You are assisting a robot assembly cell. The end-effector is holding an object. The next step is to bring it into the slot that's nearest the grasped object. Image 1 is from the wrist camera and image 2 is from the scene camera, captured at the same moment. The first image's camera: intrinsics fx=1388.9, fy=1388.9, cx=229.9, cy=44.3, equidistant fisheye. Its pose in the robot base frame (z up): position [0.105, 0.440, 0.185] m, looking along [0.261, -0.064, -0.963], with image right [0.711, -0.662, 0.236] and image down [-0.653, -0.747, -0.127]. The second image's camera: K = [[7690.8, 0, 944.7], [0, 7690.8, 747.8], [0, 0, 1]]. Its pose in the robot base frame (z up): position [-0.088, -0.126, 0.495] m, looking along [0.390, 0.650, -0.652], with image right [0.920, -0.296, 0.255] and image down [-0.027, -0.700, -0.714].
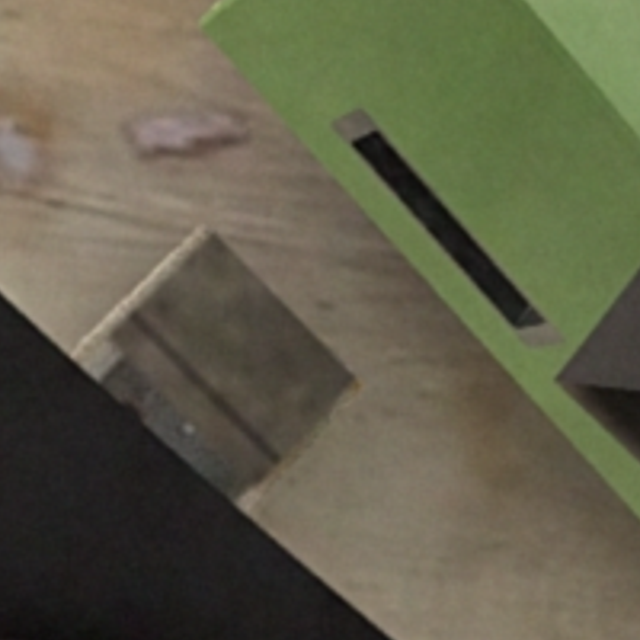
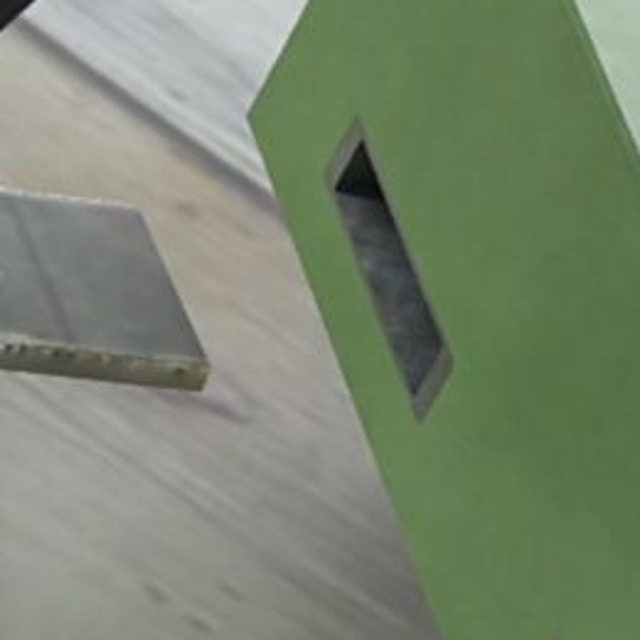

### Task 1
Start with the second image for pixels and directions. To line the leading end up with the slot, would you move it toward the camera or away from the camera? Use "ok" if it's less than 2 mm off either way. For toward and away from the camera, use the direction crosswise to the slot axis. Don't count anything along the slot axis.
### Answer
toward
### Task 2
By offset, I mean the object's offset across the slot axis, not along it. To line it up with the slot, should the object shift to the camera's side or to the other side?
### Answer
the camera's side
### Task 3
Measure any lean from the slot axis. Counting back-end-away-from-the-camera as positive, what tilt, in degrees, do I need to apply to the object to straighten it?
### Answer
-3 degrees
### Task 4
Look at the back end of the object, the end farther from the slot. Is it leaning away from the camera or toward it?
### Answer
Away
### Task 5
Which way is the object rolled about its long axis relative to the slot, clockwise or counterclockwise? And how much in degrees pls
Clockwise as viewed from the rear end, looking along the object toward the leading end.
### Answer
counterclockwise, 6°
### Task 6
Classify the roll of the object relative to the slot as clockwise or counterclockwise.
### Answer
counterclockwise
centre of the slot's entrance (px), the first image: (449, 233)
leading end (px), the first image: (282, 305)
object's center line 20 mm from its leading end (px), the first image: (166, 426)
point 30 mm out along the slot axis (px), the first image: (286, 422)
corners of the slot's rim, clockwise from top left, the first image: (348, 142), (376, 129), (548, 323), (515, 329)
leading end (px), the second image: (170, 298)
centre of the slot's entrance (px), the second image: (387, 267)
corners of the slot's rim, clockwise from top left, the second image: (362, 136), (443, 346), (413, 400), (333, 189)
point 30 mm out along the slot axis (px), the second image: (104, 212)
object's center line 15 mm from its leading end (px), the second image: (24, 280)
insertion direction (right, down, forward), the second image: [0.84, 0.13, 0.53]
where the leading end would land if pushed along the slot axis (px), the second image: (317, 325)
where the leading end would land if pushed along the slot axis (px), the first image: (364, 215)
